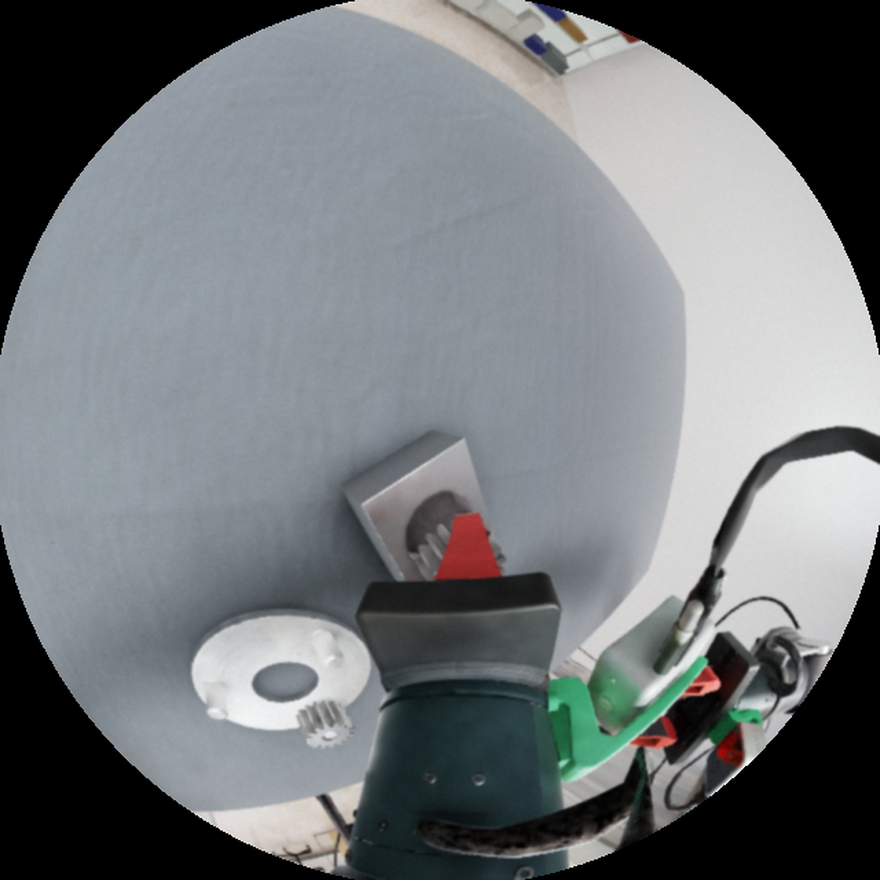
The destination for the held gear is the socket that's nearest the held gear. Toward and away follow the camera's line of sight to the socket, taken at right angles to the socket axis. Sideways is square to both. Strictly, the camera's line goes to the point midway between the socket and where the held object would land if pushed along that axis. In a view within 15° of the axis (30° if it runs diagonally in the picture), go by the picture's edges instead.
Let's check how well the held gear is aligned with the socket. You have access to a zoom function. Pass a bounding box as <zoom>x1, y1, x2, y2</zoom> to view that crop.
<zoom>350, 450, 540, 640</zoom>
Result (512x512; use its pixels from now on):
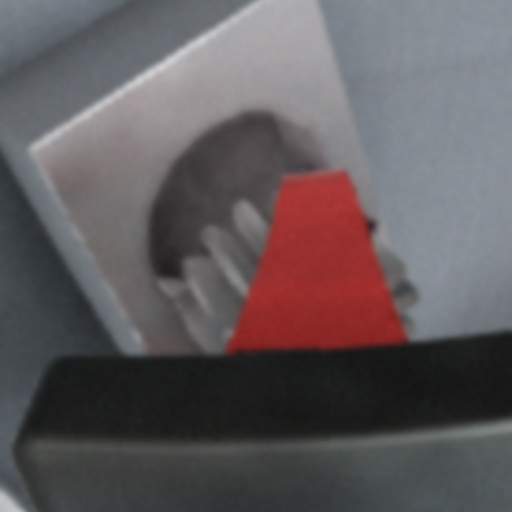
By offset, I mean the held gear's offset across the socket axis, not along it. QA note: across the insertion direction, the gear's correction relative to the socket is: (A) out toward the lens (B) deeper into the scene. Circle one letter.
A
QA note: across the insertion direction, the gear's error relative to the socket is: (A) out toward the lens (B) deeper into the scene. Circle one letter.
B
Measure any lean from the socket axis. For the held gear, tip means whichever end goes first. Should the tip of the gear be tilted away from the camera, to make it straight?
No
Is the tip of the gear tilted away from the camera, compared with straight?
Yes
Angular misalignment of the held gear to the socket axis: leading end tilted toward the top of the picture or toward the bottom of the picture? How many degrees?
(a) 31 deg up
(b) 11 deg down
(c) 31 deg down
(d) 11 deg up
d
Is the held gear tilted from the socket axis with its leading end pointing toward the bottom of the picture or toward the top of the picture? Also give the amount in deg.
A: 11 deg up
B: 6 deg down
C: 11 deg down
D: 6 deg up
A
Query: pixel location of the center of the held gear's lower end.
[271, 275]
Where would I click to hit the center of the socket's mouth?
[243, 213]
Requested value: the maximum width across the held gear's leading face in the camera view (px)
199 px
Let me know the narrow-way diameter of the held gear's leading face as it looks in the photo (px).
149 px
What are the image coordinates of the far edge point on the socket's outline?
[302, 255]
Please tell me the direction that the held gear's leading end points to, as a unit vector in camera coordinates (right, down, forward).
[-0.36, -0.22, 0.91]
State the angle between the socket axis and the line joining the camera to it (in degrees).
44 deg
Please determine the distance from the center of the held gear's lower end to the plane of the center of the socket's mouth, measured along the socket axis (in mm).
9.8 mm
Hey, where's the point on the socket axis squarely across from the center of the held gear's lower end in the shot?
[270, 231]
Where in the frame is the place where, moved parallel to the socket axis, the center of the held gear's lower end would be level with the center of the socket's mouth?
[244, 256]
